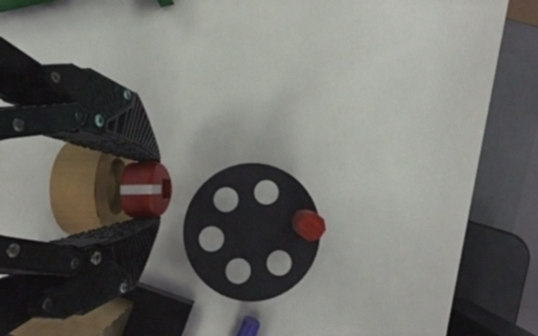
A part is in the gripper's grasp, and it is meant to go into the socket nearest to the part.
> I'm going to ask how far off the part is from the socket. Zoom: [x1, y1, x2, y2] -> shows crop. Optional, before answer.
[40, 110, 210, 280]
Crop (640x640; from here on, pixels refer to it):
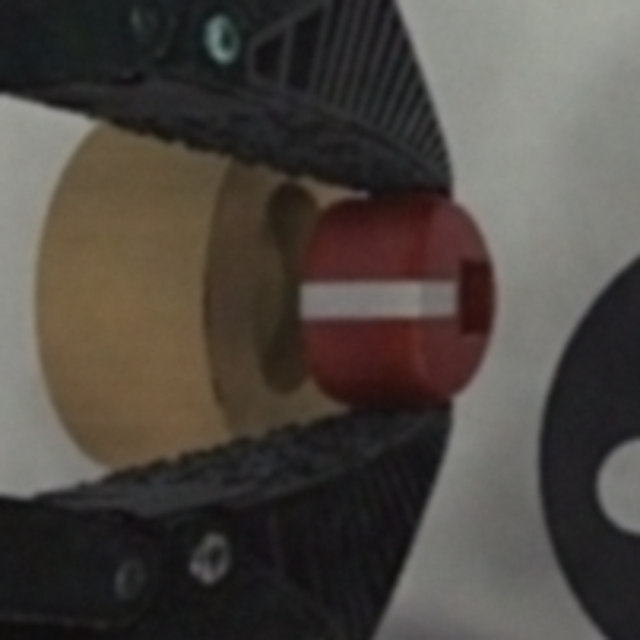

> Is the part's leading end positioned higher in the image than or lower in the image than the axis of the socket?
lower

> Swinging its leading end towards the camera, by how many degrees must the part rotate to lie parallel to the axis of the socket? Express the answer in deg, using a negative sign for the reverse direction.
6

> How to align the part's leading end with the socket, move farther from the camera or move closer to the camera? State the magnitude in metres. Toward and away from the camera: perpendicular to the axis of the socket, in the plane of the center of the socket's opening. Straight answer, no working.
farther, 0.0249 m

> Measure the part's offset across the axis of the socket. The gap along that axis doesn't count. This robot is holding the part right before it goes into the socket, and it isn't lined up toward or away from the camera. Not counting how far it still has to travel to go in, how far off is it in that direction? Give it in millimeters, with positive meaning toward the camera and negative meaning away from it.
+24.9 mm

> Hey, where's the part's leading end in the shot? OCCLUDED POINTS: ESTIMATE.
(348, 300)

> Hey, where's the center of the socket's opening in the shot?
(297, 288)

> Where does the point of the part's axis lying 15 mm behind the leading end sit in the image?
(440, 299)

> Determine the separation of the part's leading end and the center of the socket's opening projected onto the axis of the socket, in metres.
0.0182 m

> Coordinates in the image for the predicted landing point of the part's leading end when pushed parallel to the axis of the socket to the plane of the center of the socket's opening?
(230, 300)
